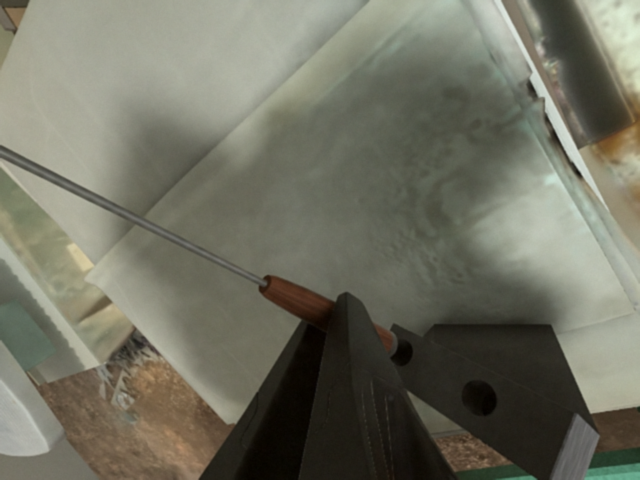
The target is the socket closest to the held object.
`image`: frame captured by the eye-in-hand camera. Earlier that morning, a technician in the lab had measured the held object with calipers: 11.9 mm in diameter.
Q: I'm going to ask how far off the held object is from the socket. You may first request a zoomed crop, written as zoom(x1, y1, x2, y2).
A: zoom(350, 300, 450, 400)
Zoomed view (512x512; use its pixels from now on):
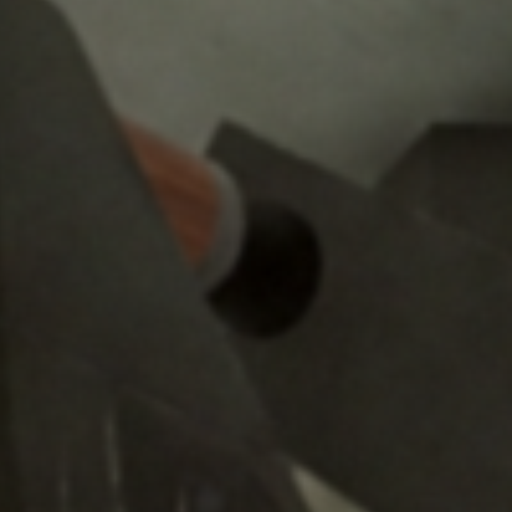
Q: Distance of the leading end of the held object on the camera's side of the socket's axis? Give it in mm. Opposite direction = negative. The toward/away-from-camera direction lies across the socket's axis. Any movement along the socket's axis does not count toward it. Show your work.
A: Leading end at [194, 233], socket at [258, 269]
Gap along the axis ≈ 16.8 mm
Pushed straight in, it lands at [292, 292]
Its miss has a component of 41.1 px nearer to the camera
Scale that way ≈ 9.84 px/mm
Offset = 41.1 / 9.84 = 4.2 mm
So: 4.2
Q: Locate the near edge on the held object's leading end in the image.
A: [245, 264]
